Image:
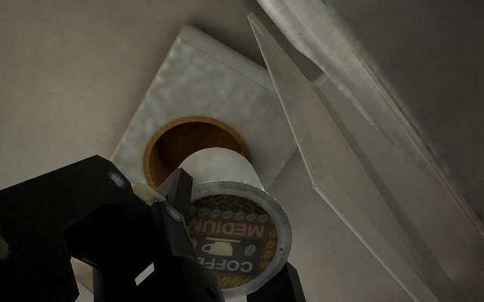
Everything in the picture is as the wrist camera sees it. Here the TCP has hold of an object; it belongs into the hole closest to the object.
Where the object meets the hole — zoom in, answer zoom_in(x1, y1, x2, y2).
zoom_in(70, 40, 320, 290)
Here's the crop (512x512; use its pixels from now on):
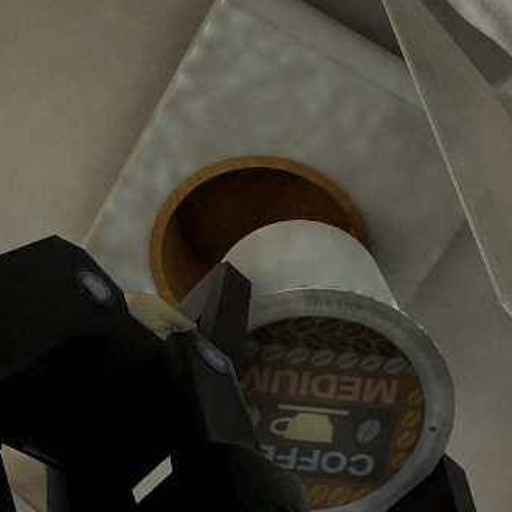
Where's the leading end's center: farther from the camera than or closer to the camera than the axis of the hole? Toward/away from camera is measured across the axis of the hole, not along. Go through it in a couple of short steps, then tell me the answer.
Leading end at x=297, y=296, hole at x=260, y=258
Gap along the axis ≈ 9.1 mm
Pushed straight in, it lands at x=297, y=277
Its miss has a component of 16.7 px farther from the camera
Scale that way ≈ 4.05 px/mm
Offset = 16.7 / 4.05 = 4.1 mm
So: farther
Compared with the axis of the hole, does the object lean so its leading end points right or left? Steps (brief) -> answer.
Leading end at x=297, y=296
30 mm back along its center line: x=305, y=372
If it were straight, that would be at x=296, y=372
The difference has a component of 9.3 px right
At about 5.37 px/mm, that's 9.3 / 5.37 = 1.7 mm
Its tail end leans asin(1.7 / 30) = 3° that way, so its leading end points left
So: left
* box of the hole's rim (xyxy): [161, 167, 358, 343]
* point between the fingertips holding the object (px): x=307, y=396
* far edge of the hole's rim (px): x=257, y=343
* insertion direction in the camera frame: [-0.04, -0.41, 0.91]
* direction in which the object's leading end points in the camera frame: [-0.10, -0.41, 0.91]
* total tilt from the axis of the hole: 3°
